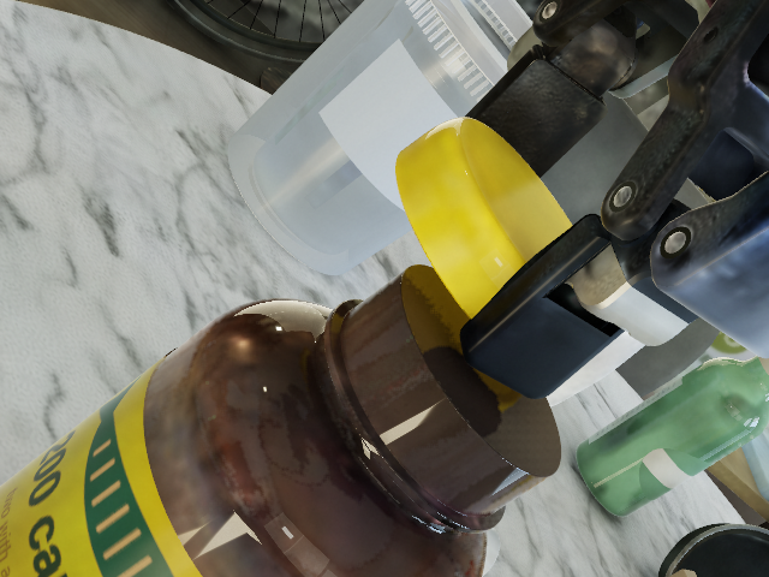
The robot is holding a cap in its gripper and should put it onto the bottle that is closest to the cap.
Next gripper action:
Swing the cap's rear end 2° up in the image, pivoting on its leading end. Shift the cap 18 mm down in the image and 19 mm closer to the camera. Then guide it straight on.
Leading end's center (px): x=480, y=261
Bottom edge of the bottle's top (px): x=558, y=470
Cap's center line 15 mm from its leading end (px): x=538, y=221
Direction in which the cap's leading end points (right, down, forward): [-0.77, 0.53, 0.36]
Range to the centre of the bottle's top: 25.5 cm
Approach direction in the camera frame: [-0.74, 0.56, 0.37]
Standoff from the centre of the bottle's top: 6 mm
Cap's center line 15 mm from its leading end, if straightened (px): x=536, y=219
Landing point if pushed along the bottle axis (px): x=458, y=277
